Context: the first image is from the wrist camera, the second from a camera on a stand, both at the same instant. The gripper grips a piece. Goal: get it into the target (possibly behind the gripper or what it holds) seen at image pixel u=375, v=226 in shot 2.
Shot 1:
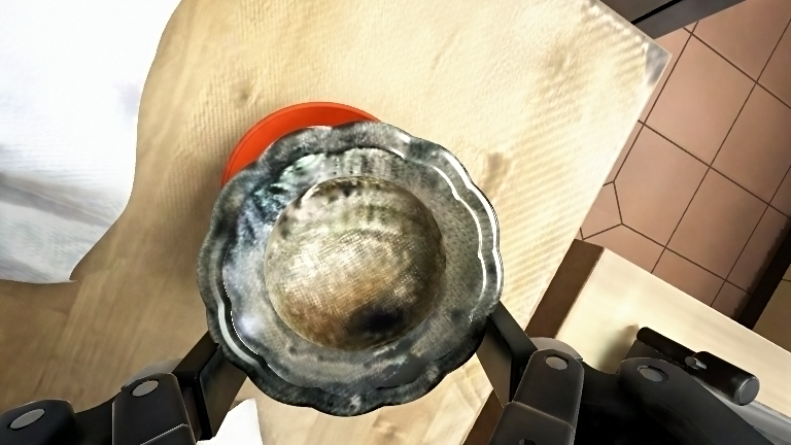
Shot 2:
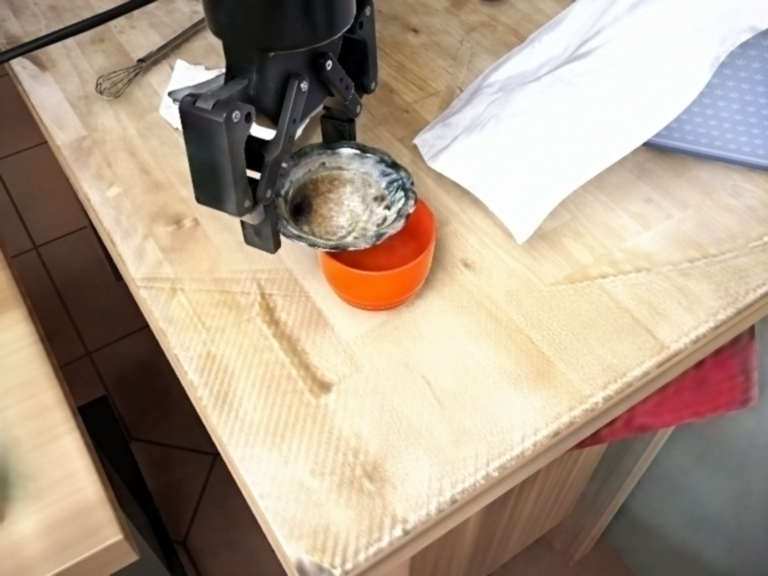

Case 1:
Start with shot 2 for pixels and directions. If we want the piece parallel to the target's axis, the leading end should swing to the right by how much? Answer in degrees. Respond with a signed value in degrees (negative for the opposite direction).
+1

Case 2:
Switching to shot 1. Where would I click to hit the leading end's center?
(357, 253)

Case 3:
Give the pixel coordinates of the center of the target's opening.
(327, 206)

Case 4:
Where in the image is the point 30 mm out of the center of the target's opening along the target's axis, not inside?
(321, 217)

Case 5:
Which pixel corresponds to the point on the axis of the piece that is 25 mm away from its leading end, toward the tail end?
(358, 272)

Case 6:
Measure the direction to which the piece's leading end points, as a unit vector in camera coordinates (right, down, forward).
[-0.14, -0.14, 0.98]

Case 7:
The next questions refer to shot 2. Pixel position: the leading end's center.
(340, 225)

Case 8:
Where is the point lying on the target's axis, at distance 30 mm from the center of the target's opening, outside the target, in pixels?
(375, 191)

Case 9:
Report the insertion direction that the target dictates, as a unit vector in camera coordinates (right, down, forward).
[-0.01, 0.62, 0.79]

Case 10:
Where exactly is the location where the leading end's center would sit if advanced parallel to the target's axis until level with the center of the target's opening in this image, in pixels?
(340, 226)

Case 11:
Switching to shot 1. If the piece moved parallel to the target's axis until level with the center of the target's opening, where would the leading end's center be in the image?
(357, 253)

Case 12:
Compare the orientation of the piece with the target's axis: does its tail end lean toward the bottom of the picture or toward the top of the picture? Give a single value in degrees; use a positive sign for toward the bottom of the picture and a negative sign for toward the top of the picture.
-1
